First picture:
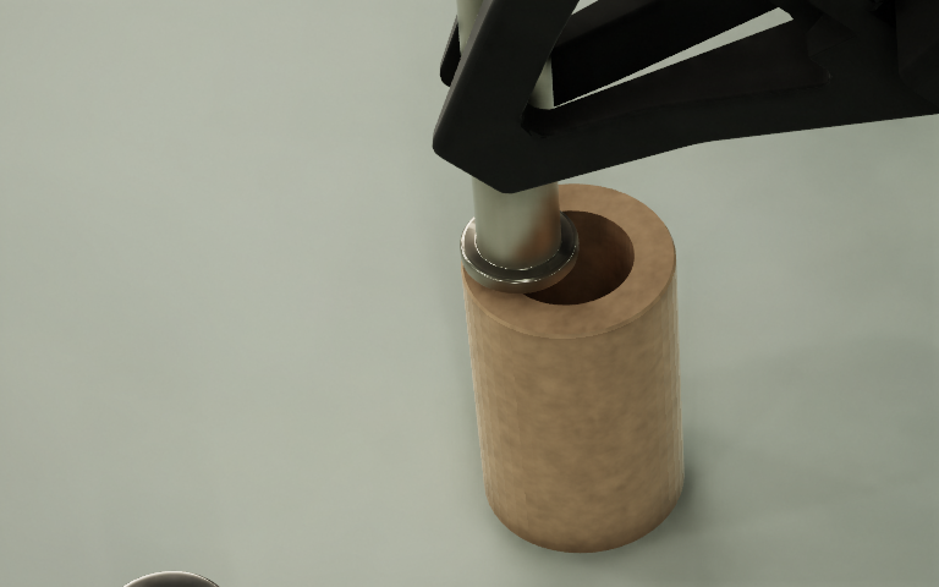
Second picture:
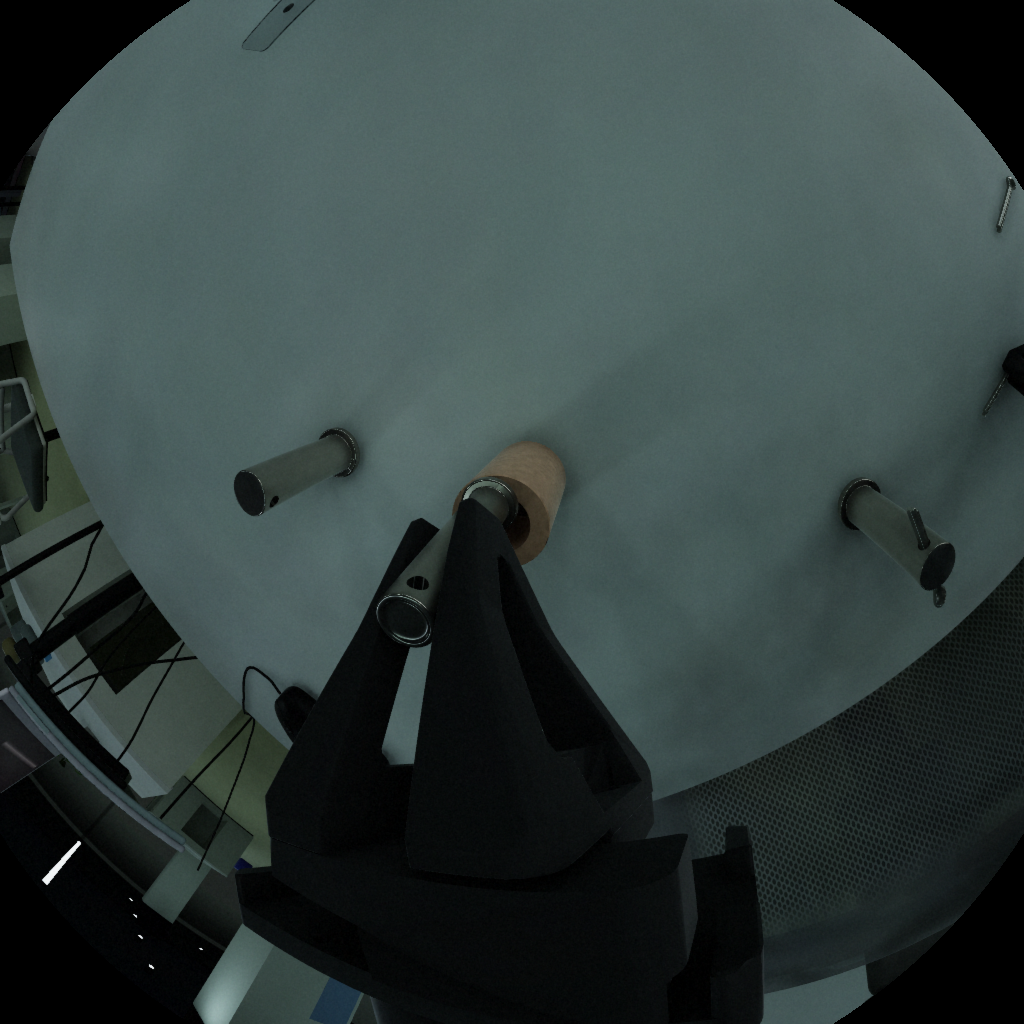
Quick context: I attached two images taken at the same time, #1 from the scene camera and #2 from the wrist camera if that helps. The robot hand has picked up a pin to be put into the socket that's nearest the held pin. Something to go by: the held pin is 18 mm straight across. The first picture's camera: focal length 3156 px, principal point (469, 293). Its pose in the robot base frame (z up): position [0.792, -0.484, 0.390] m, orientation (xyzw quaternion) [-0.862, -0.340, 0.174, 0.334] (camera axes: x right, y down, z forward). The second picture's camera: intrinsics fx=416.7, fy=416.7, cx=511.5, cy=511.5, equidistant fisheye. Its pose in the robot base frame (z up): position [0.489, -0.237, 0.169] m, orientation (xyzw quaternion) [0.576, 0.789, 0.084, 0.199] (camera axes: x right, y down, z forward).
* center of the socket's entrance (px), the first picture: (568, 257)
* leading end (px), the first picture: (519, 253)
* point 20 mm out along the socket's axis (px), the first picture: (561, 161)
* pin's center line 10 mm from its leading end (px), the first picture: (516, 206)
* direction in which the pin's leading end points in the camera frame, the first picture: [0.06, 0.69, 0.72]
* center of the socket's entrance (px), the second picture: (499, 523)
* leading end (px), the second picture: (490, 503)
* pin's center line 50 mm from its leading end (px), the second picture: (429, 587)
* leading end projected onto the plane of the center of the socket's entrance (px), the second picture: (491, 503)
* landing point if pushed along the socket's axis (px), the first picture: (520, 254)

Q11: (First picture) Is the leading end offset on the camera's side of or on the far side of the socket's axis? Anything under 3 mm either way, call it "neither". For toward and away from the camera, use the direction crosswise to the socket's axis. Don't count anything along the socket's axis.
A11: neither

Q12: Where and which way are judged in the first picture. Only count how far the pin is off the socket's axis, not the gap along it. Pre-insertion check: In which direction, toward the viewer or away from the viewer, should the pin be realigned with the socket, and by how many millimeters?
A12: Toward the viewer, 1.4 mm

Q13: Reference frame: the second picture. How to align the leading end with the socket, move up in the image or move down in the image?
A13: down

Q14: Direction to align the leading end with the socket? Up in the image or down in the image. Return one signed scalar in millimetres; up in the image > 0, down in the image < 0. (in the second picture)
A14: -6.9

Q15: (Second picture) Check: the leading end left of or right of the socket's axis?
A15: left
